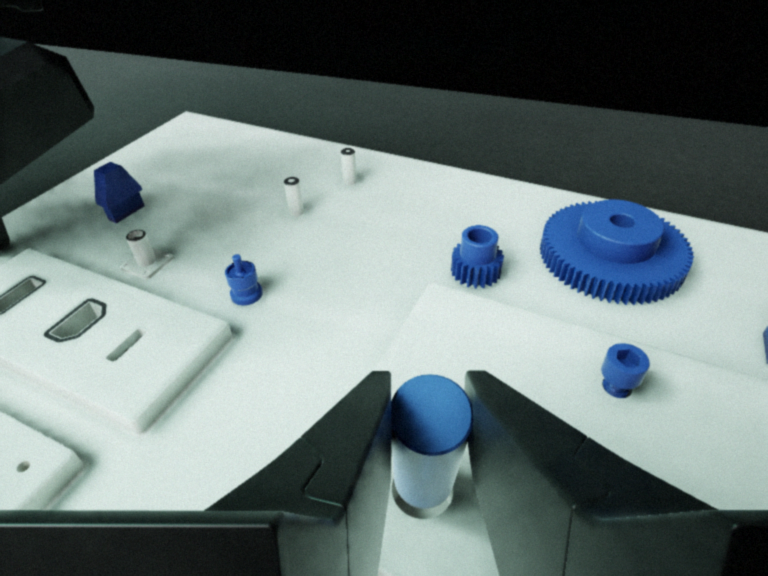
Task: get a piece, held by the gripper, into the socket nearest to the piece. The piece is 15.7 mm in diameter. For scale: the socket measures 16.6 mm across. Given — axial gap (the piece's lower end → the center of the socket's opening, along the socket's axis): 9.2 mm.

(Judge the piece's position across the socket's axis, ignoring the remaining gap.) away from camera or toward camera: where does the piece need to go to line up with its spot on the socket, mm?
away from camera, 1.6 mm

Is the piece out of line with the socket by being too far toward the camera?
Yes

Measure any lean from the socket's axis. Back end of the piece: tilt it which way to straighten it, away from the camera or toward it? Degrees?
Away from the camera, 14°

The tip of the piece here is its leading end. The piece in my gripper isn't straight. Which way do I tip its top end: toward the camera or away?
Away from the camera.

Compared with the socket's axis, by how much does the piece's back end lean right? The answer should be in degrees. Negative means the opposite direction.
1

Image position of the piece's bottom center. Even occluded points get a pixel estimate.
(423, 477)

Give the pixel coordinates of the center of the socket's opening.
(422, 488)

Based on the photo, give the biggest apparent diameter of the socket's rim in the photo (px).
61 px

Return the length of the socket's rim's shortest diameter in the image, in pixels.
57 px

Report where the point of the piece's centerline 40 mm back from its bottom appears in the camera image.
(429, 428)

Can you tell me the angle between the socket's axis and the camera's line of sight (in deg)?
27°

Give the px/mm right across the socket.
3.6

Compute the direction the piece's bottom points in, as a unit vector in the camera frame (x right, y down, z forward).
[0.03, 0.55, 0.83]

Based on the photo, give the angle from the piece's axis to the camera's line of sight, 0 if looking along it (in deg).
14°

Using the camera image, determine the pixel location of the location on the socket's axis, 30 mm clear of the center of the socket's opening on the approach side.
(425, 428)

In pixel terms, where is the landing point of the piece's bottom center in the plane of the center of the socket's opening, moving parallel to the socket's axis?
(423, 493)

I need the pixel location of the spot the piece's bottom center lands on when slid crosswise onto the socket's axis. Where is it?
(423, 471)
